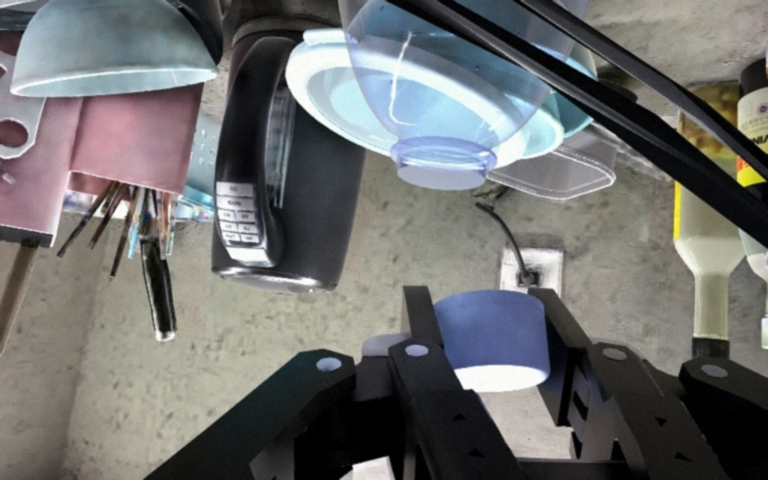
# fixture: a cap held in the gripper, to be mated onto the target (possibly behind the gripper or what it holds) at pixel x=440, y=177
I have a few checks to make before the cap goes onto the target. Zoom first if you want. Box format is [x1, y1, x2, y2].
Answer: [290, 110, 620, 440]
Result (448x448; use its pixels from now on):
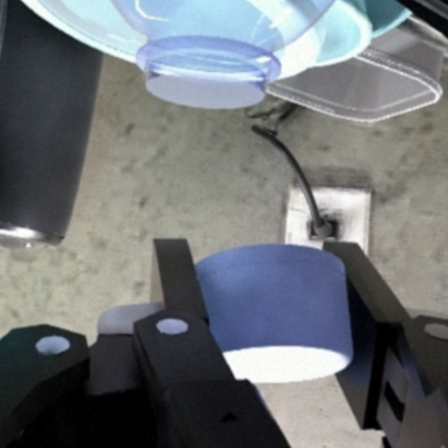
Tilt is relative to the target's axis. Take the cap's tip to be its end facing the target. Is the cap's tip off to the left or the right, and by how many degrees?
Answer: The left, 8°
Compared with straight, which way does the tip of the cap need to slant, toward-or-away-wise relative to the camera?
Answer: Toward the camera
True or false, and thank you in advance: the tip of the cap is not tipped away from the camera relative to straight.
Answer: False
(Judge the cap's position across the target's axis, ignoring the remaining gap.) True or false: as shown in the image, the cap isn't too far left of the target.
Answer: True
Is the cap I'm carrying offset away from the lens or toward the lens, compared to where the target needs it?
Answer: It's offset toward the lens.
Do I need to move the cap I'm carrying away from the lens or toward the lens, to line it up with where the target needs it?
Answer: I need to move it away from the lens.
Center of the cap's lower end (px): (265,272)
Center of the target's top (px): (204,92)
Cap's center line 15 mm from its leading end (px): (271,347)
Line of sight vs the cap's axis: 70°
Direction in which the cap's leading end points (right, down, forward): [0.01, -0.89, 0.46]
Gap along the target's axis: 36.3 mm
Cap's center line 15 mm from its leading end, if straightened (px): (259,349)
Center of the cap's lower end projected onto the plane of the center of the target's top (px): (280,95)
